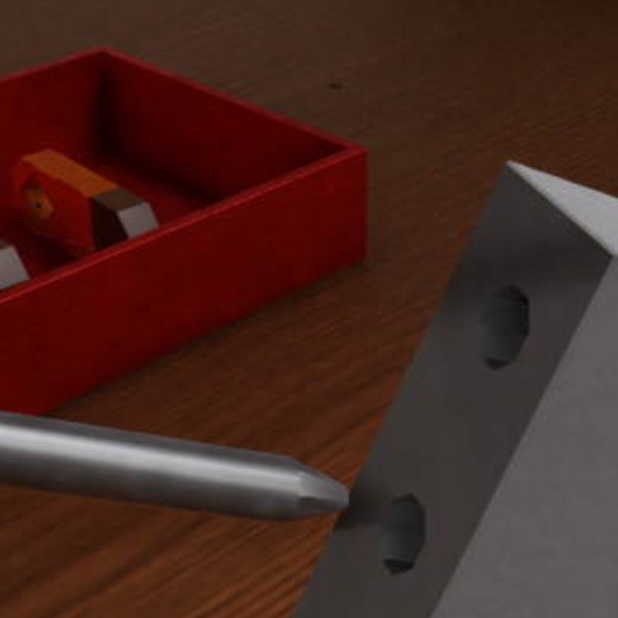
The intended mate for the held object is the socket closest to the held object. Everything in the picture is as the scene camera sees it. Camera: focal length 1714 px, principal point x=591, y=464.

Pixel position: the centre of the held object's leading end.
x=344, y=499
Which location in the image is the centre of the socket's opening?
x=402, y=534
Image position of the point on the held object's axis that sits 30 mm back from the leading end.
x=75, y=460
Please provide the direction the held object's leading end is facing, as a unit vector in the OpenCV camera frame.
[0.76, 0.13, 0.64]
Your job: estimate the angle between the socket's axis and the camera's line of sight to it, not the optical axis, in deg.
56.2°
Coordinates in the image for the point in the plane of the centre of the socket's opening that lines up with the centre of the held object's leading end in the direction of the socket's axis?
x=441, y=516
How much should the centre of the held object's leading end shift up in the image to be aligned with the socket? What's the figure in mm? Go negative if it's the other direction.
-2.7
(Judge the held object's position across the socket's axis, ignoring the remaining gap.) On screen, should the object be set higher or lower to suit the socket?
lower
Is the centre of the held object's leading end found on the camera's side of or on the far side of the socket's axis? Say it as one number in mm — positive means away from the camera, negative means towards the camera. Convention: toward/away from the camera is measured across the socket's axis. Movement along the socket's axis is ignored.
-7.1
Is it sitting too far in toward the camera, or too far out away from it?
Too far in toward the camera
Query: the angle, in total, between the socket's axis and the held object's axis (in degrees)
1.5°
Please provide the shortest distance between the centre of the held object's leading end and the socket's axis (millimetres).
7.6 mm
